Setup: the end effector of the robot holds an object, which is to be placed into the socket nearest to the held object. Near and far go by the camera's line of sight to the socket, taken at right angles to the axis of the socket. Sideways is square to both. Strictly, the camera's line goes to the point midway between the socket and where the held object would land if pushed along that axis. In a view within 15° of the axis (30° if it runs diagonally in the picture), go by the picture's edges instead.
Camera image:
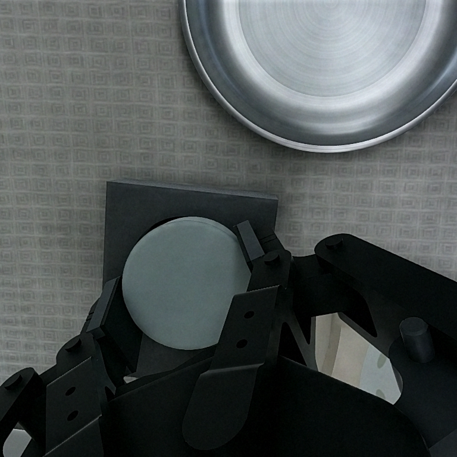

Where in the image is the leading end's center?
(193, 274)
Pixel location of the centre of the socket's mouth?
(185, 272)
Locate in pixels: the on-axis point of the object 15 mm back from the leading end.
(189, 282)
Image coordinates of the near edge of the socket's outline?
(209, 222)
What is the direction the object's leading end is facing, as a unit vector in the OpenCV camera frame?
[0.01, -0.10, 1.00]
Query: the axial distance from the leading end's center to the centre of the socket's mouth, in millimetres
9
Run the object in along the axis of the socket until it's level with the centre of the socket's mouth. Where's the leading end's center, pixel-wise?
(195, 268)
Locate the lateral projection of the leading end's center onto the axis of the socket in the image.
(181, 278)
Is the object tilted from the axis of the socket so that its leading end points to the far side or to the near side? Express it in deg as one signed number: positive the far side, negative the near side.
5.9
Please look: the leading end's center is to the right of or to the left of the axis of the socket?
Right
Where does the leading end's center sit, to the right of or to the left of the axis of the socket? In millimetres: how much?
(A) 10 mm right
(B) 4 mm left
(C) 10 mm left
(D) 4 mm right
D
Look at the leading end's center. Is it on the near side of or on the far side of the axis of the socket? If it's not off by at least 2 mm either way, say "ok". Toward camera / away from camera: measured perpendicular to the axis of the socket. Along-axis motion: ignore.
Near side
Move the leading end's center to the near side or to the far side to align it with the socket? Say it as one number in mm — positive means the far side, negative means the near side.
4
